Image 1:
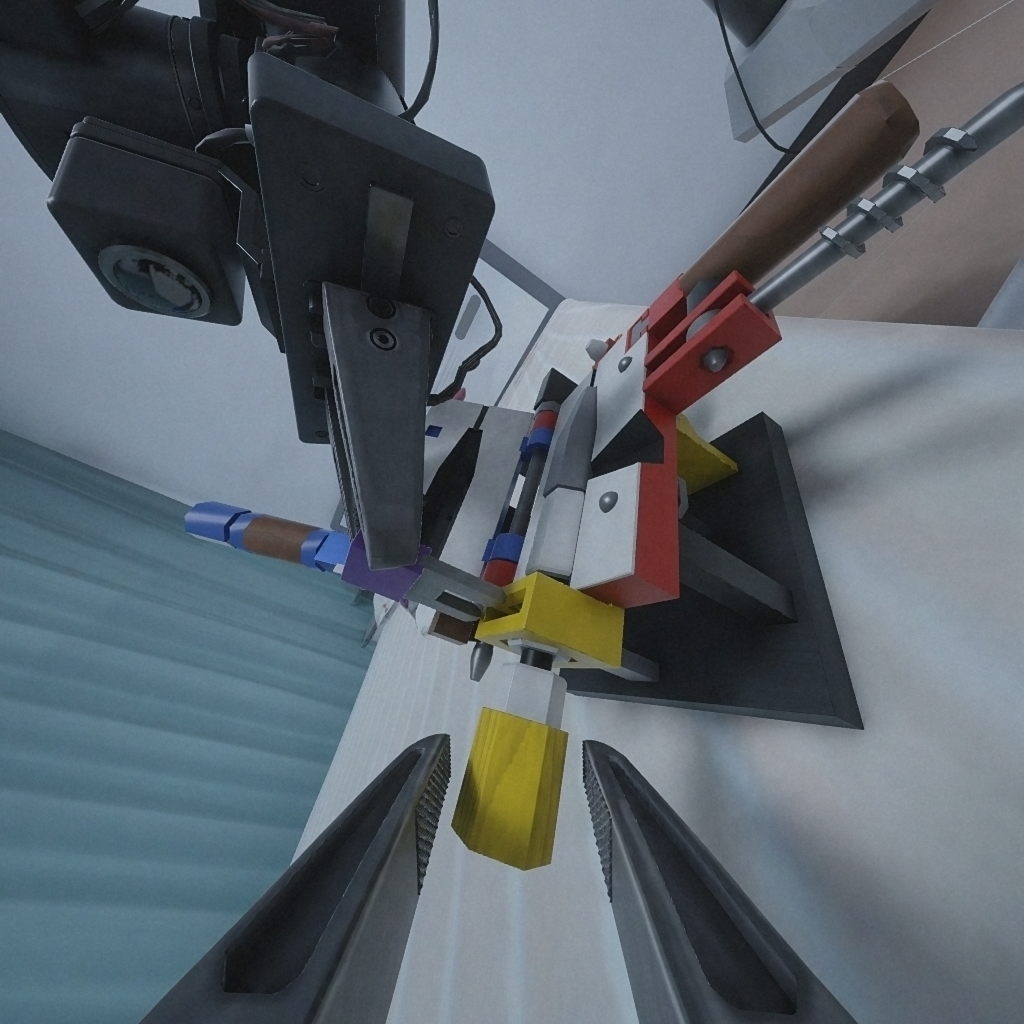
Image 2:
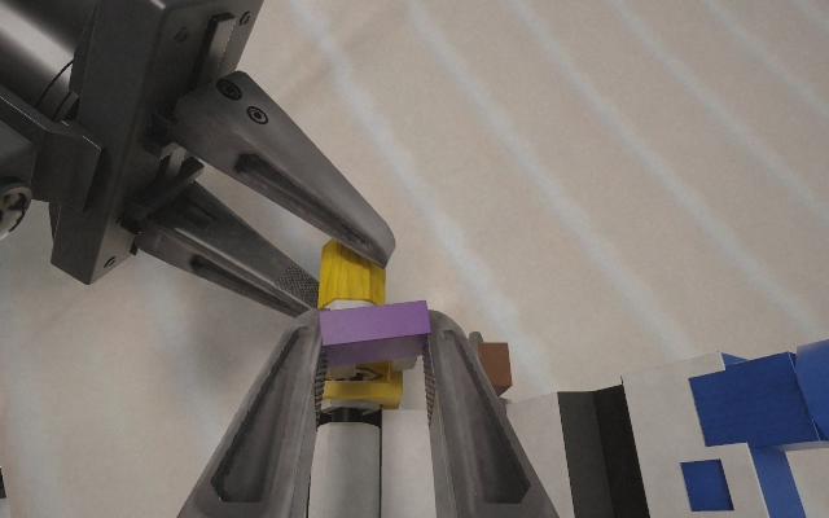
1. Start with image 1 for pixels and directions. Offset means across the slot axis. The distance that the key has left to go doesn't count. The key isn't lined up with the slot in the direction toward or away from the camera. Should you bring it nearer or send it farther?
Nearer

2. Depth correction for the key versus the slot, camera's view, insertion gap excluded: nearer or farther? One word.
nearer

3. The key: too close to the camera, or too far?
Too far

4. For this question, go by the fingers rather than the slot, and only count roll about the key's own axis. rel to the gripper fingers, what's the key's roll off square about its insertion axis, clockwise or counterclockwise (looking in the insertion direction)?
counterclockwise

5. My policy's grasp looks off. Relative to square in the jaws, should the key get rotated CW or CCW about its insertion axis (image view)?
CW

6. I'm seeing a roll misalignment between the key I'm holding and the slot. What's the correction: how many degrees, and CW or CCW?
8° CW

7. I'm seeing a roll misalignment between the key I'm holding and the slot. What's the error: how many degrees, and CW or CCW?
8° CCW

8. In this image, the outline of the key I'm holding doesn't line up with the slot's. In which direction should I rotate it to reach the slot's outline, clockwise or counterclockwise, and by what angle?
Clockwise, 8°.

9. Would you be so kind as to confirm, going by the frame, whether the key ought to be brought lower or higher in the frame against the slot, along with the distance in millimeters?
Higher, 2.1 mm

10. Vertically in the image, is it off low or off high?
Low
